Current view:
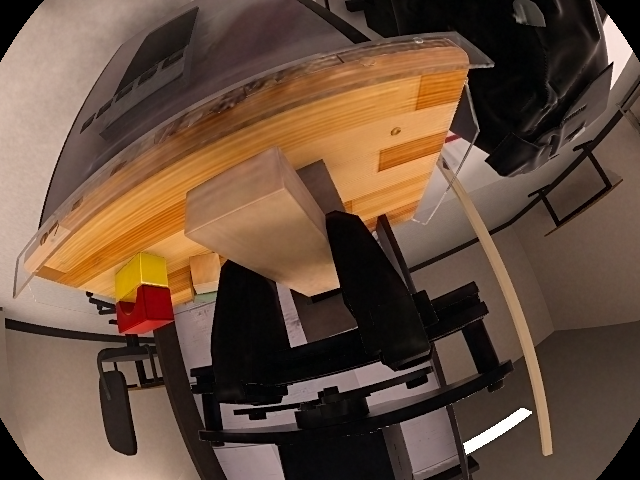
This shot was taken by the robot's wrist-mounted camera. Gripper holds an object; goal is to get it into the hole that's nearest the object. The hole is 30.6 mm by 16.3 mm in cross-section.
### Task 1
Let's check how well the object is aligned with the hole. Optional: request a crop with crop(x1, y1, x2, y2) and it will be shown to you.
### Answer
crop(210, 160, 420, 370)
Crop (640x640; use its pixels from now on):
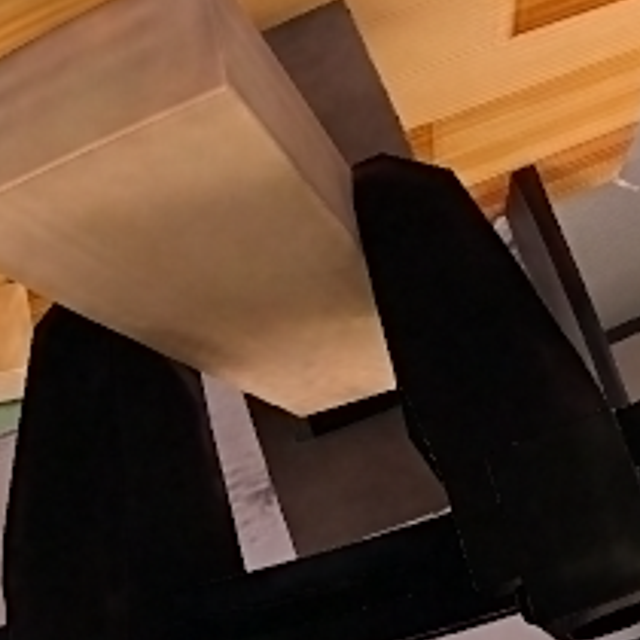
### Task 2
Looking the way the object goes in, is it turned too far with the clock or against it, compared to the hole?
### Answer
With it
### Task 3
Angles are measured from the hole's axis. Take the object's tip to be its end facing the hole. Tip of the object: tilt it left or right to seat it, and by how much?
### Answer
Left by 4°
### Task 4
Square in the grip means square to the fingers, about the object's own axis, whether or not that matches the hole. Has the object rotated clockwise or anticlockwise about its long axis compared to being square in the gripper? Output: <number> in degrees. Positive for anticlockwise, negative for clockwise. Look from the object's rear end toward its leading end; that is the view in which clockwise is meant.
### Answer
-3
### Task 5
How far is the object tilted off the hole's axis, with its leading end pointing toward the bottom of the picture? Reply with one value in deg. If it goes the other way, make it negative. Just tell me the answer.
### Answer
3
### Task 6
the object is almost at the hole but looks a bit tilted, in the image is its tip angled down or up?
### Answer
its tip is angled down.
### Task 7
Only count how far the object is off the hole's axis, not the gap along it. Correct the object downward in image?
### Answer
Yes
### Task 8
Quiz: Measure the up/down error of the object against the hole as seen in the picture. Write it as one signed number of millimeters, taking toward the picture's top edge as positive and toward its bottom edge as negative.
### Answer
+2 mm
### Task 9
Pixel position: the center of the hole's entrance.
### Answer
(360,372)
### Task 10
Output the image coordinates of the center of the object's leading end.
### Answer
(367,357)
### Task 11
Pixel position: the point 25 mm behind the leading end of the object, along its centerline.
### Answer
(322,323)
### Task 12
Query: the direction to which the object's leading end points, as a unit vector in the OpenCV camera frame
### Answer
[0.30, 0.34, 0.89]
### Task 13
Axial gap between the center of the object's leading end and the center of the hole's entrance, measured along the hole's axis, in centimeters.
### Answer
Hard to tell when looking along the axis: about 0 to 0.8 cm. A side view would help.
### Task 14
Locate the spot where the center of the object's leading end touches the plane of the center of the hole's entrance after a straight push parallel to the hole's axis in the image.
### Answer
(369,358)
